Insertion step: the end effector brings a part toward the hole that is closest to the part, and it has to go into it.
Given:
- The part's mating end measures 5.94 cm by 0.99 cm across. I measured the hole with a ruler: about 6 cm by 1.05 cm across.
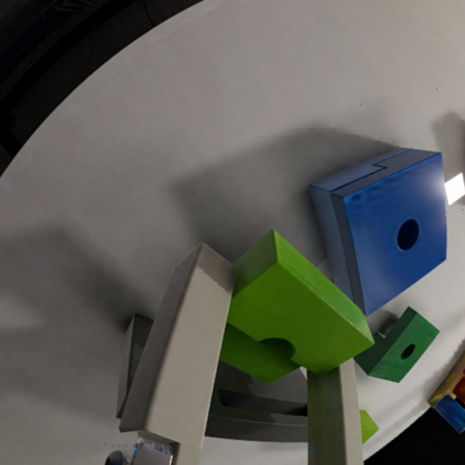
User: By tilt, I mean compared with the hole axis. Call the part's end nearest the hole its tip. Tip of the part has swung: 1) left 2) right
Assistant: 1
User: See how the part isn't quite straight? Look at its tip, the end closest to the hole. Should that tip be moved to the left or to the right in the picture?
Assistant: Right
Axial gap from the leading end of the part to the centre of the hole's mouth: 10.5 mm
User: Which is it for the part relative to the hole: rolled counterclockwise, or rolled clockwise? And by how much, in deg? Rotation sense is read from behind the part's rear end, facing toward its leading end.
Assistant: Clockwise, 6°
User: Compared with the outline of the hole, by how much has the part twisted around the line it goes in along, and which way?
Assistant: Clockwise, 6°.
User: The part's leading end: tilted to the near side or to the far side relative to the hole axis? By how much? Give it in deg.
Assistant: Far side, 10°
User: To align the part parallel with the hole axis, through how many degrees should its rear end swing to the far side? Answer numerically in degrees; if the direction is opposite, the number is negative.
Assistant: 10
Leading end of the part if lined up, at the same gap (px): (283, 392)
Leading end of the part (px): (225, 354)
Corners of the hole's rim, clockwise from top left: (216, 387), (307, 403), (315, 417), (221, 405)
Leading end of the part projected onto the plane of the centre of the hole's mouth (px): (215, 368)
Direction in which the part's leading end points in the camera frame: [-0.70, 0.60, 0.38]
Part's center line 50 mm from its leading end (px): (307, 298)
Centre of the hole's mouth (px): (271, 405)
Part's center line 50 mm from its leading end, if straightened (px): (284, 268)
